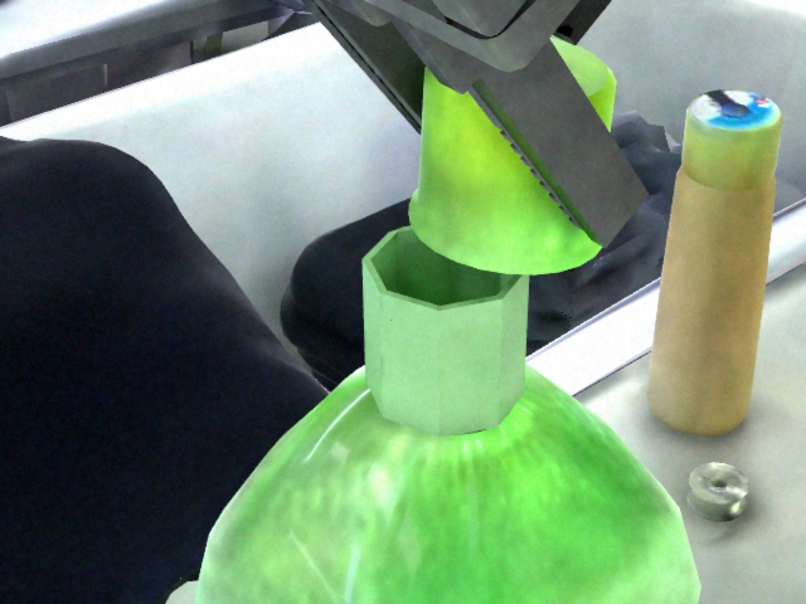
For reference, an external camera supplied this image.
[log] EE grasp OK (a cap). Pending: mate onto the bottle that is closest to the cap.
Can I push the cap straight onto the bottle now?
Not yet. Swing the cap's top 2.8° to the left and 3.2° nearer to the camera, pivoting on its leading end. Shift the cap 11.2 mm to the left and 5.7 mm nearer to the camera. Then slide it straight on.
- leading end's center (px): (507, 225)
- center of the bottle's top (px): (446, 262)
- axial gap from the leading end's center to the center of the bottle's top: 4.6 mm
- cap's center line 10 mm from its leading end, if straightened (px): (509, 179)
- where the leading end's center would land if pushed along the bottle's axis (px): (506, 246)
